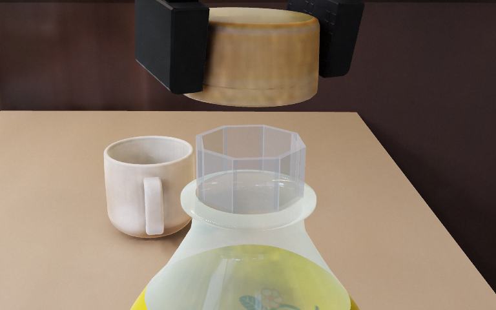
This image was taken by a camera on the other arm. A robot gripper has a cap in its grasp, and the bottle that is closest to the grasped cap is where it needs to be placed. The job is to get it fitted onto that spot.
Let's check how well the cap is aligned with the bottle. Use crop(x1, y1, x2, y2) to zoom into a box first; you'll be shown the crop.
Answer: crop(180, 0, 390, 210)
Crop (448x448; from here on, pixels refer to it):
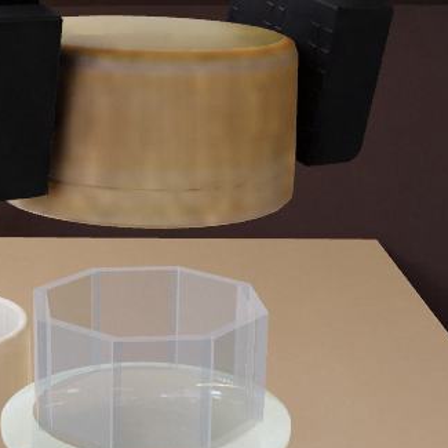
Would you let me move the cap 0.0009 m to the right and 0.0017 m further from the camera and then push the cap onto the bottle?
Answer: No. That move goes the wrong way. Shift the cap 0.0009 m to the right and 0.0017 m nearer to the camera. Then push it straight on.
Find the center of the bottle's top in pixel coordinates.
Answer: (148, 300)
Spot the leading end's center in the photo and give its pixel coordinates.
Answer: (142, 189)
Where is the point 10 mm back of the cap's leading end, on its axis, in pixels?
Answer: (145, 94)
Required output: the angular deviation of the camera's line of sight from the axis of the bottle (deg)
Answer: 71
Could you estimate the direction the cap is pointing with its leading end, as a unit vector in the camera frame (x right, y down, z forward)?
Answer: [-0.03, 0.94, 0.34]
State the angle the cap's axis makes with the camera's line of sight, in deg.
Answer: 76
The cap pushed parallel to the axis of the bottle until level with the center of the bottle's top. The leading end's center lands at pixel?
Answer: (140, 295)
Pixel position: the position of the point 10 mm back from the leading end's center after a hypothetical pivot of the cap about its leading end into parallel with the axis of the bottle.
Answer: (143, 94)
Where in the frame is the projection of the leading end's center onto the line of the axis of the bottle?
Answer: (150, 193)
